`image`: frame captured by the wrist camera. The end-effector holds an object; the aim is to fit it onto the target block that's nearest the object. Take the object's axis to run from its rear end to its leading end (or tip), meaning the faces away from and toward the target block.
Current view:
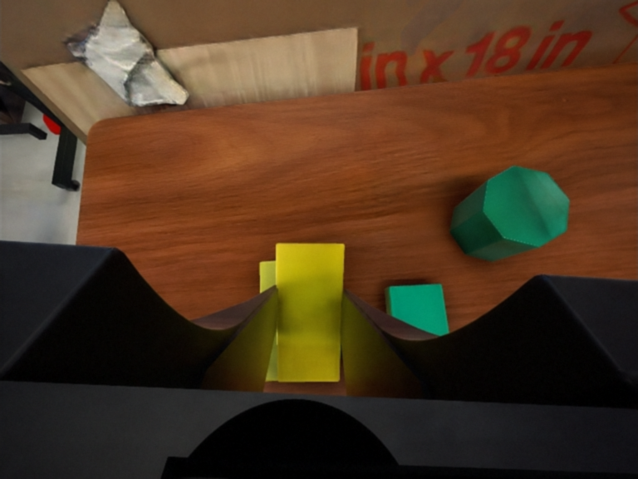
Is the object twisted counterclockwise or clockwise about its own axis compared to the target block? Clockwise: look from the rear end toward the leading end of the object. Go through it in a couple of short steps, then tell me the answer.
Across its leading end, its midline runs from [309, 381] to [310, 255]
Matched to the target block, that would run from [313, 381] to [306, 255]
So it's rolled about 3° clockwise
Final answer: clockwise

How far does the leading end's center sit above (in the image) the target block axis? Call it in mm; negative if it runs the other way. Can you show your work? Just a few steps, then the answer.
Leading end at [309, 314], target block at [287, 317]
Gap along the axis ≈ 7.3 mm
Pushed straight on, it lands at [310, 314]
Its miss has a component of 2.3 px toward the top of the picture
Scale that way ≈ 2.0 px/mm
Offset = 2.3 / 2.0 = 1.2 mm
Final answer: 1.2

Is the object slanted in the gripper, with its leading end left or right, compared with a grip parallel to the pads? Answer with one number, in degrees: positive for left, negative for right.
-1

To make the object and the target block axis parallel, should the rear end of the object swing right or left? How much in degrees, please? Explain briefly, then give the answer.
Leading end at [309, 314]
20 mm back along its center line: [310, 315]
If it were straight, that would be at [306, 315]
The difference has a component of 3.5 px right
At about 2.34 px/mm, that's 3.5 / 2.34 = 1.5 mm
Its rear end leans asin(1.5 / 20) = 4° that way, so its leading end points left
Final answer: 4° left

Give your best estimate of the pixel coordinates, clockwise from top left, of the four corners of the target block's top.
[258, 260], [313, 257], [319, 379], [259, 382]

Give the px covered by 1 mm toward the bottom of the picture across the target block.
2.0

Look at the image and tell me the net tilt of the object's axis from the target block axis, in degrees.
4
